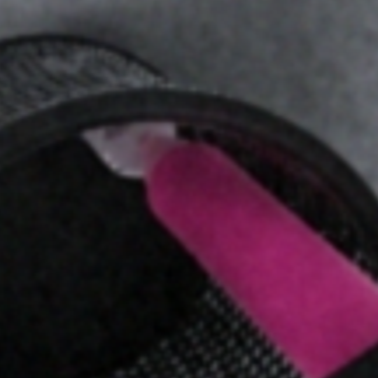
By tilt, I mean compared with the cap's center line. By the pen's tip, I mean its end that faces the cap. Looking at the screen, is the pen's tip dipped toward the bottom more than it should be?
No

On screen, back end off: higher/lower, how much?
Lower, 8°

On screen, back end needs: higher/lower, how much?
Higher, 8°

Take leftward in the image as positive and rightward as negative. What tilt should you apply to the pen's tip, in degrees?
-7°

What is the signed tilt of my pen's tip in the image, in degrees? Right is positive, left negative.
-7°

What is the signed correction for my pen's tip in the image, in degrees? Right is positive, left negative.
7°
